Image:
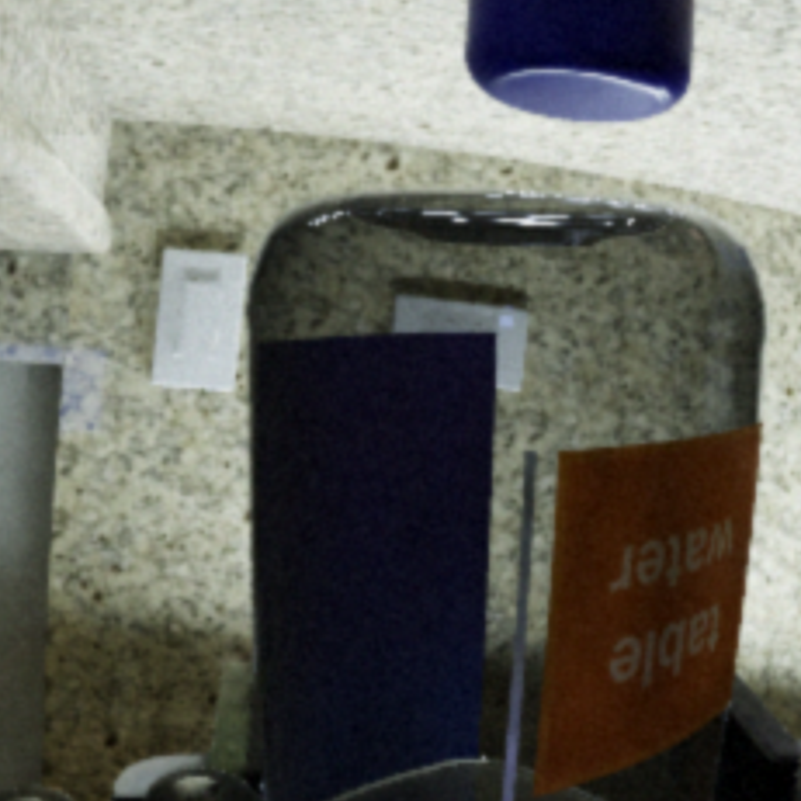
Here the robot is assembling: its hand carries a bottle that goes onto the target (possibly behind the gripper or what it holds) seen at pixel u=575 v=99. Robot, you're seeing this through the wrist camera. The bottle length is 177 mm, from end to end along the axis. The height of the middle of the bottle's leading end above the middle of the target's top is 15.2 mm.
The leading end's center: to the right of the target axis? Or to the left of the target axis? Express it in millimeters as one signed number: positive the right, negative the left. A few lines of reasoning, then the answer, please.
Leading end at (511, 200), target at (575, 99)
Gap along the axis ≈ 15.2 mm
Pushed straight on, it lands at (519, 92)
Its miss has a component of 56.3 px to the left
Scale that way ≈ 7.5 px/mm
Offset = 56.3 / 7.5 = 7.5 mm
Answer: -7.5
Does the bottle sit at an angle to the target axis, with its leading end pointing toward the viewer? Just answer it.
yes
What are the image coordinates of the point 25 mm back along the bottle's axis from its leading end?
(506, 387)
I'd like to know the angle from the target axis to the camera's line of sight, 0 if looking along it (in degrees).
72
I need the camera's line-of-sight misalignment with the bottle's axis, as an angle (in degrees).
87
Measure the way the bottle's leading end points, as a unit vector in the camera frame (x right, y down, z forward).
[0.00, -0.96, -0.29]
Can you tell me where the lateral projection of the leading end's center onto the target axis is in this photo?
(567, 207)
